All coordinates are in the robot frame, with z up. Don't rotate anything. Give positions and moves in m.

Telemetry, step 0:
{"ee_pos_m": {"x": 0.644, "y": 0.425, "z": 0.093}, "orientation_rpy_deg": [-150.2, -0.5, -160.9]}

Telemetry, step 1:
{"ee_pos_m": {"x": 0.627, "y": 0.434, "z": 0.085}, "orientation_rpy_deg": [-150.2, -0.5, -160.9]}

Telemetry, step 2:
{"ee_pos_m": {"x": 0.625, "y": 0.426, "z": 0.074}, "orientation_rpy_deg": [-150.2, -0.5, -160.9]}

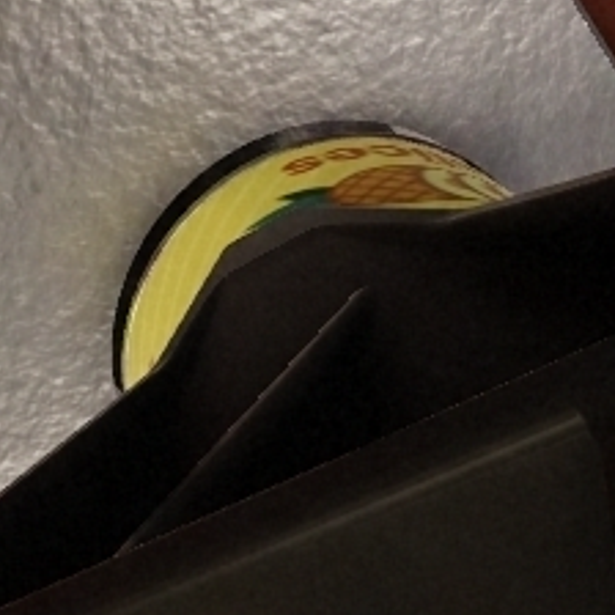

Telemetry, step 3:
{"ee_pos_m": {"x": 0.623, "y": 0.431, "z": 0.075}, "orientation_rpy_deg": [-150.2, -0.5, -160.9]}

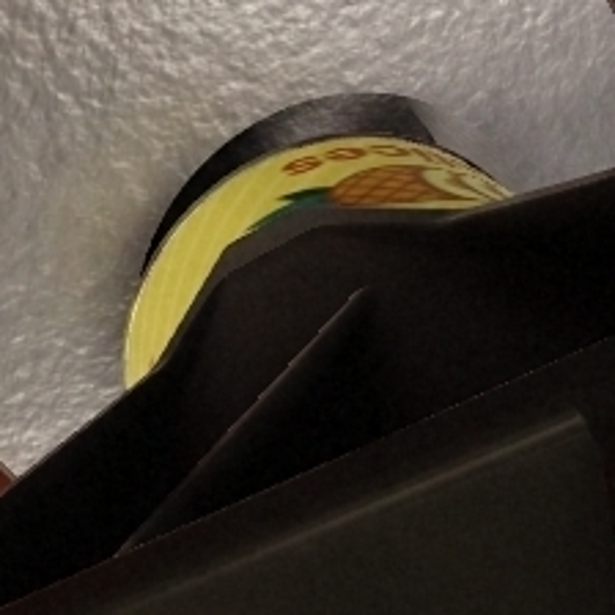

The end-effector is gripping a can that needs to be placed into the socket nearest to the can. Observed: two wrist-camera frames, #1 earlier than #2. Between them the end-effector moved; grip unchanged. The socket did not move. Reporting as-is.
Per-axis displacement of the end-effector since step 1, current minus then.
{"x": -0.004, "y": -0.003, "z": -0.010}
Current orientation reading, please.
[-150.2, -0.5, -160.9]
